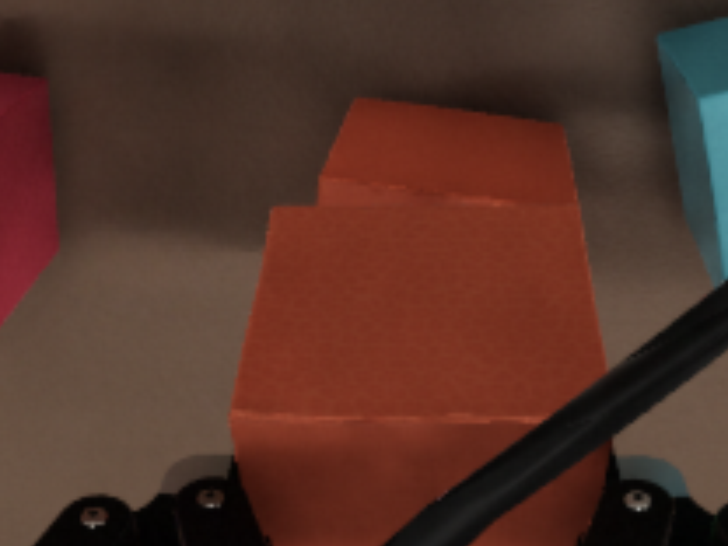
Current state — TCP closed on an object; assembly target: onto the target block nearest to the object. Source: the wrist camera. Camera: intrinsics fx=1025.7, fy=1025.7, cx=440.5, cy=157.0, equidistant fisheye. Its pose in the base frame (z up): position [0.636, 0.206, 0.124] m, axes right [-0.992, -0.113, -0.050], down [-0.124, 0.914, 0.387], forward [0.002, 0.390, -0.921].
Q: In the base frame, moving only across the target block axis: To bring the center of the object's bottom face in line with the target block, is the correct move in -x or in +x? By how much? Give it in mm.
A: -x, 2 mm
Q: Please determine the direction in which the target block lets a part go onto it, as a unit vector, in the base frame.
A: [0.00, 0.00, -1.00]
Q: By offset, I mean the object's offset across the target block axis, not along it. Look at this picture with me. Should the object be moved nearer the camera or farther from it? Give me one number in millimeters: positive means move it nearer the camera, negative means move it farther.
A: -13 mm
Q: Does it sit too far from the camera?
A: No.
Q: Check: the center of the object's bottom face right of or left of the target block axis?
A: left
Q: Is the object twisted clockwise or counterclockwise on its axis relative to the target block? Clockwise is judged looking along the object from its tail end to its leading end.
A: counterclockwise
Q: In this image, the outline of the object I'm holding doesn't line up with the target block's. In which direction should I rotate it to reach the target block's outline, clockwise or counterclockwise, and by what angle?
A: Clockwise, 6.2°.
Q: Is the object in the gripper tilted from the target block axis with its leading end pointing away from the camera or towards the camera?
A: towards
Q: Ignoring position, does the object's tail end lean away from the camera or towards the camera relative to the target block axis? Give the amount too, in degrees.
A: away, 9.7°
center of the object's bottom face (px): (426, 315)
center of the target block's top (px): (435, 313)
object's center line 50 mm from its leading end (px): (426, 499)
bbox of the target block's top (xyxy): [304, 177, 582, 431]
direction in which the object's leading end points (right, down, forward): [-0.01, -0.54, 0.84]
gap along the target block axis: 22 mm
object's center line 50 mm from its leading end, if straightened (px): (408, 465)
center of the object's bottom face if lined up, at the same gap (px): (429, 366)
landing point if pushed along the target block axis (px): (432, 265)
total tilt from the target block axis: 10.6°
